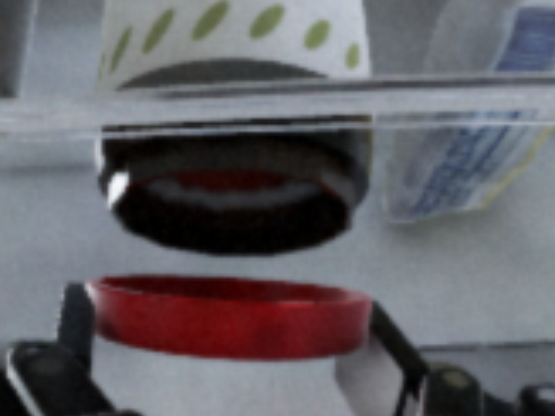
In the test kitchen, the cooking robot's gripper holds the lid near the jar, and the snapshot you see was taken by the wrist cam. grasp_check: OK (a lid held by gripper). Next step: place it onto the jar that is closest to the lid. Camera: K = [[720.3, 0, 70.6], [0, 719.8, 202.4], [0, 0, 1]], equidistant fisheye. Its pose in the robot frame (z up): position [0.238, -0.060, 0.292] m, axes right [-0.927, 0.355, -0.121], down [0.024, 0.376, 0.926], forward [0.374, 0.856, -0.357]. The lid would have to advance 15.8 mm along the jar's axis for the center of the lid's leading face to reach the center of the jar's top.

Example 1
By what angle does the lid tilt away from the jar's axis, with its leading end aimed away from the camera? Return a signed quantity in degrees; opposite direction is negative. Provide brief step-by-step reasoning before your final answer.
If it were straight, the lid would be seen about 75° from end-on
It's seen about 95° from end-on
Its rear end leans 95 - 75 = 20° away from the camera, so its leading end points toward the camera
So: -20
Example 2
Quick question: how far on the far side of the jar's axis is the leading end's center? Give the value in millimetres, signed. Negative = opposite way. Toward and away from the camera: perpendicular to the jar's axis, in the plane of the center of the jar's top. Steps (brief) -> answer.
Leading end at (229, 287), jar at (232, 220)
Gap along the axis ≈ 15.8 mm
Pushed straight on, it lands at (232, 221)
Its miss has a component of 0.8 px away from the camera
Scale that way ≈ 1.53 px/mm
Offset = 0.8 / 1.53 = 0.5 mm
So: +0.5
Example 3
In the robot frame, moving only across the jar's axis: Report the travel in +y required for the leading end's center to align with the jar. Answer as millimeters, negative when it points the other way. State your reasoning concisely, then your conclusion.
Move right ≈ -0.1 mm, along [-0.99, 0.17, 0.00]
Move away from the camera ≈ -0.6 mm, along [0.17, 0.99, 0.00]
y: -0.1 × 0.17 + -0.6 × 0.99 = -0.6 mm
So: -0.6
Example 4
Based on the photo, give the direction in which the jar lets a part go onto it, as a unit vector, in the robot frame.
[0.00, 0.00, -1.00]
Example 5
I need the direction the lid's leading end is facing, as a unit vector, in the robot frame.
[-0.07, -0.34, -0.94]
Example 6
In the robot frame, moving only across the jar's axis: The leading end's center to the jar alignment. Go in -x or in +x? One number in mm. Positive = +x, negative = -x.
0.0
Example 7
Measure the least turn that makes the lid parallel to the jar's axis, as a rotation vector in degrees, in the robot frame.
[20, -4, 0]
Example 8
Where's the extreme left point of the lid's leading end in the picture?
(89, 278)
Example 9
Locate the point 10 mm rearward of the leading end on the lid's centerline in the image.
(226, 331)
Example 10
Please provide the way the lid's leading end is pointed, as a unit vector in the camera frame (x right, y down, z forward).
[0.05, -1.00, 0.02]
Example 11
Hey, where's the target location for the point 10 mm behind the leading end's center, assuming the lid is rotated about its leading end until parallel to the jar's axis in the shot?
(226, 330)
